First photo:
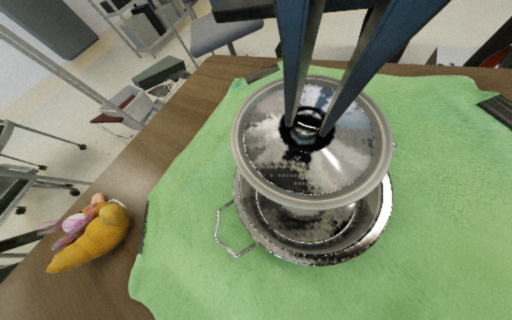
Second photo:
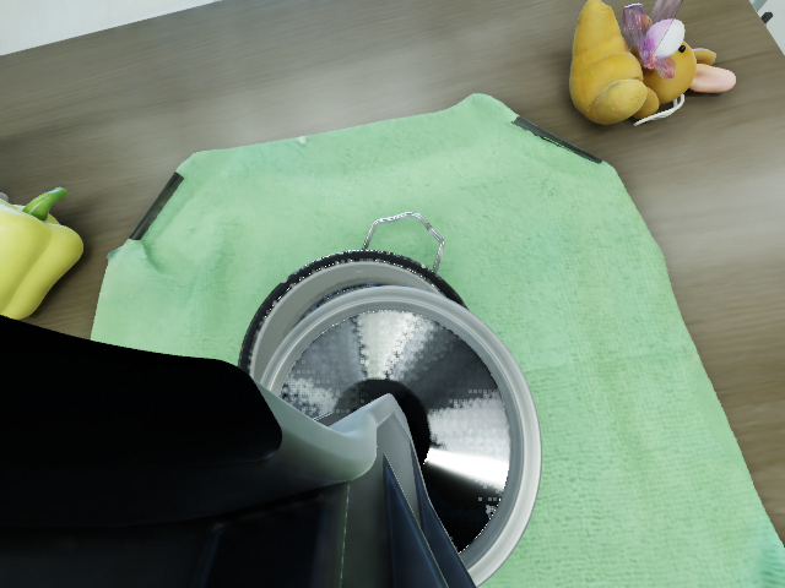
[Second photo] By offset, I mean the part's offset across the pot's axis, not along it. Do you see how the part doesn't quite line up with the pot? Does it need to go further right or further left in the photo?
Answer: It needs to go further left.

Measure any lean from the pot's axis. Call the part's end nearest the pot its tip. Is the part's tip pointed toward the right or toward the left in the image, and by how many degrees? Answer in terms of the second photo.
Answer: Toward the right, 10°

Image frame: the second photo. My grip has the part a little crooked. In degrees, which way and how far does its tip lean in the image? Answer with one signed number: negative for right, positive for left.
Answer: -10°

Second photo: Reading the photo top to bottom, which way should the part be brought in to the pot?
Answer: Toward the top
